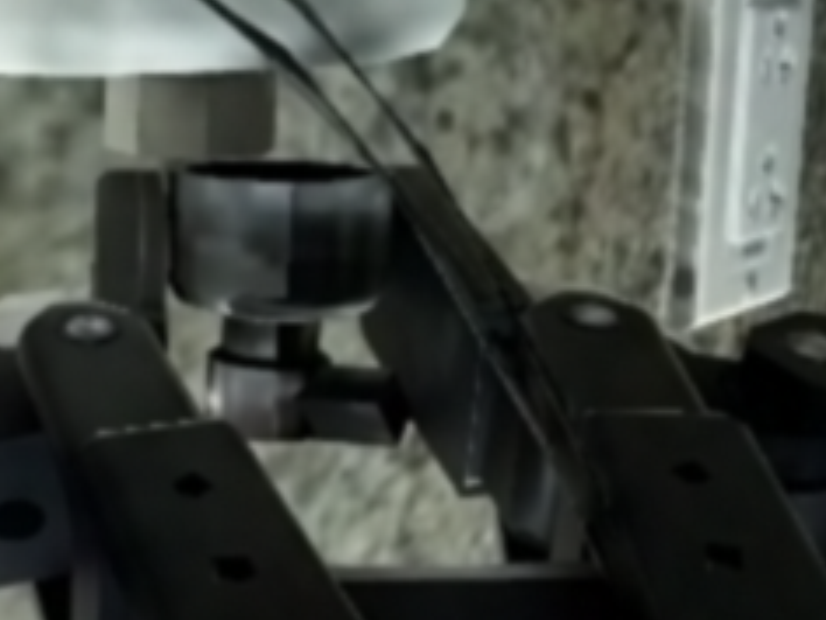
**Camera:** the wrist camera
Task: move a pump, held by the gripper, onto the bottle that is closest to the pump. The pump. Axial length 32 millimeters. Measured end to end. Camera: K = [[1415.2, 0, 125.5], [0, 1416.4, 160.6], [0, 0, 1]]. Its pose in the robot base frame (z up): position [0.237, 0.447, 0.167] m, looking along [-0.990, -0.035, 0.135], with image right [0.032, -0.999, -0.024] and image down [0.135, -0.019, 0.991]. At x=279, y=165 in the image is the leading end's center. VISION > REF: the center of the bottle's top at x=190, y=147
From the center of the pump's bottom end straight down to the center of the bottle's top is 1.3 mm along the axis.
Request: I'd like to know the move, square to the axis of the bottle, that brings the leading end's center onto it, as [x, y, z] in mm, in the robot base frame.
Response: [-4.1, 9.8, 0.0]
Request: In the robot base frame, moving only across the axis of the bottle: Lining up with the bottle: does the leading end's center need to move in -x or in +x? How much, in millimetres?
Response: Hard to tell from this view: somewhere between 10 mm -x and 2 mm +x. I'd look again from closer, or from another side.
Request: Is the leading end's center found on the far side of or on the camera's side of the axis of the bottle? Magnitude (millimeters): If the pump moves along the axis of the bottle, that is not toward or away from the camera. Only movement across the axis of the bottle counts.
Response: Can't tell exactly from this view: probably between 13 mm to the camera's side and 1 mm to the far side. A closer look or another angle would help.
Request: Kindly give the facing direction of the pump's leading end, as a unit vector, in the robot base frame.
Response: [0.00, -0.02, -1.00]
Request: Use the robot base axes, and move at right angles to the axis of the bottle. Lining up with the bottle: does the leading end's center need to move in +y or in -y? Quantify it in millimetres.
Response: +y, 10 mm
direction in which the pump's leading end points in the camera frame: [0.04, -0.99, -0.13]
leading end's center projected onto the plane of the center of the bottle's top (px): x=279, y=153
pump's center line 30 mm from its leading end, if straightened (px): x=269, y=421
